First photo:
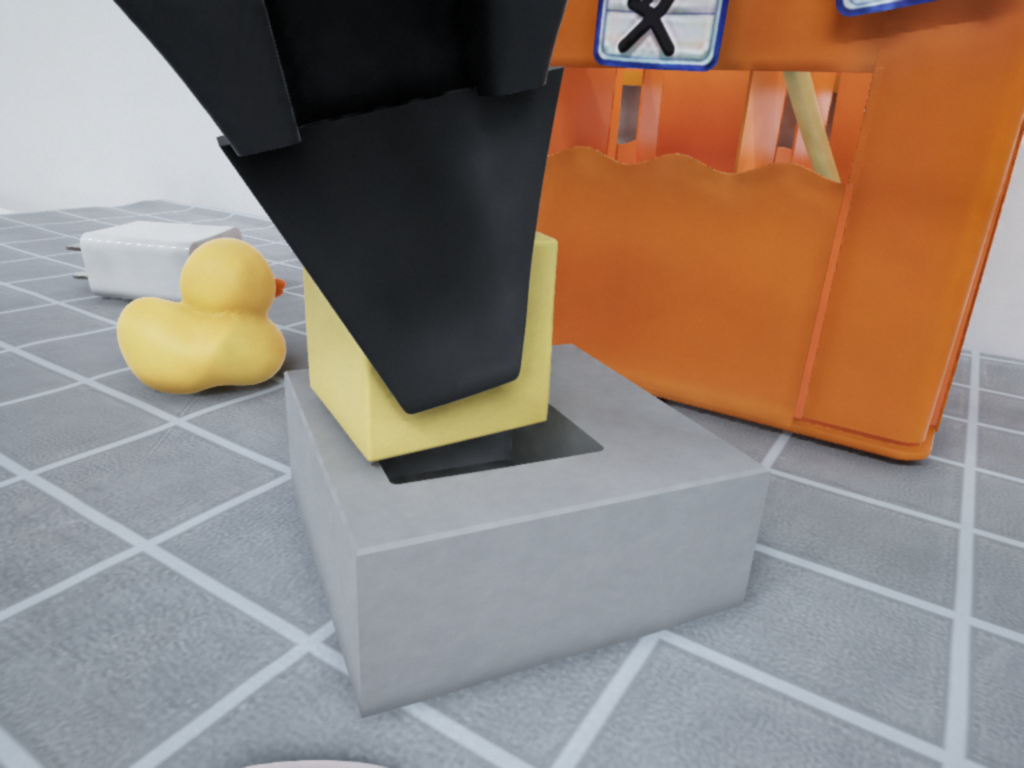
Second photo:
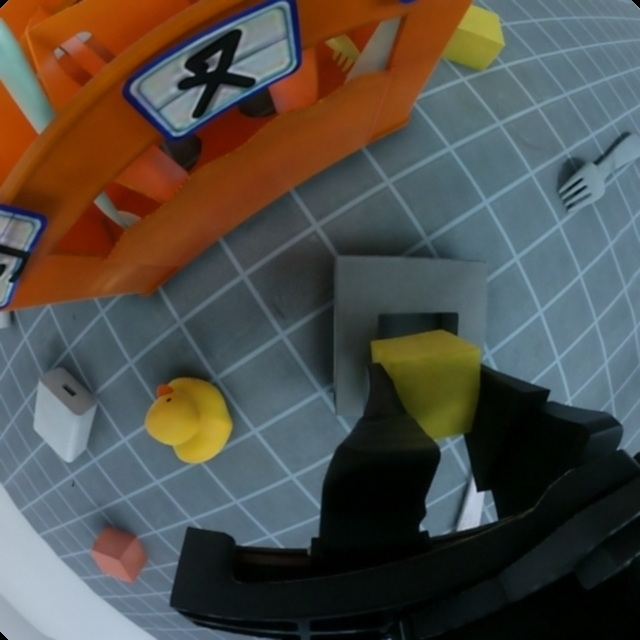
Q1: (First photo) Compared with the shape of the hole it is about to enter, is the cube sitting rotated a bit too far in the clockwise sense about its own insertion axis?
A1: No
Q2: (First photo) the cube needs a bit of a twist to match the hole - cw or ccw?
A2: cw
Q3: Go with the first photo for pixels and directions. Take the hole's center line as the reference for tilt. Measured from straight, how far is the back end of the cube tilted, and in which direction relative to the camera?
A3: 2°, toward the camera
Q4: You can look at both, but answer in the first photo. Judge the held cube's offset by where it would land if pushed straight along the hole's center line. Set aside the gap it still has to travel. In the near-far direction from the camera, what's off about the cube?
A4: It's too far from the camera.
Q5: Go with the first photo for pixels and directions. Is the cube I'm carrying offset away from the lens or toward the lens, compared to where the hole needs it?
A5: It's offset away from the lens.
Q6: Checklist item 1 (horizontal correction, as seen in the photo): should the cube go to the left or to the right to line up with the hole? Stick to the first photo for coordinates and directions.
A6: Right
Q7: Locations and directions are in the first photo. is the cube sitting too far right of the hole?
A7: no
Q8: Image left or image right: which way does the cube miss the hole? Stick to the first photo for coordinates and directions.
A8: Image left
